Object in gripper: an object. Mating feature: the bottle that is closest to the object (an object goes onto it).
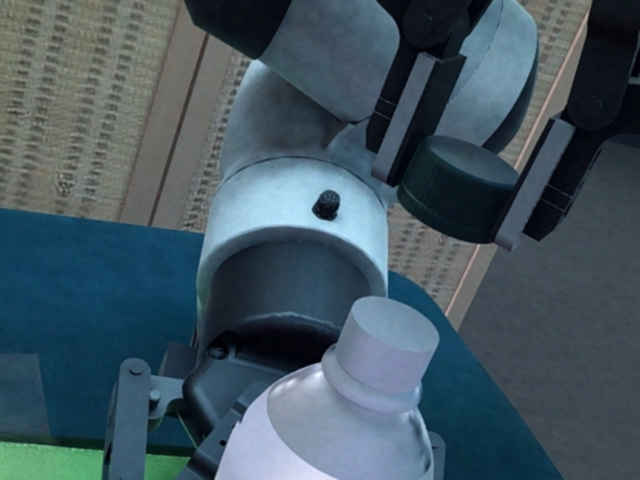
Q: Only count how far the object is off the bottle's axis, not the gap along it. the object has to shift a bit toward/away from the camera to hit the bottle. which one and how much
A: toward, 6.7 mm

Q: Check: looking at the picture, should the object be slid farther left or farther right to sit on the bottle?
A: Farther left

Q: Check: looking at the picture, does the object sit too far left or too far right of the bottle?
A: Too far right
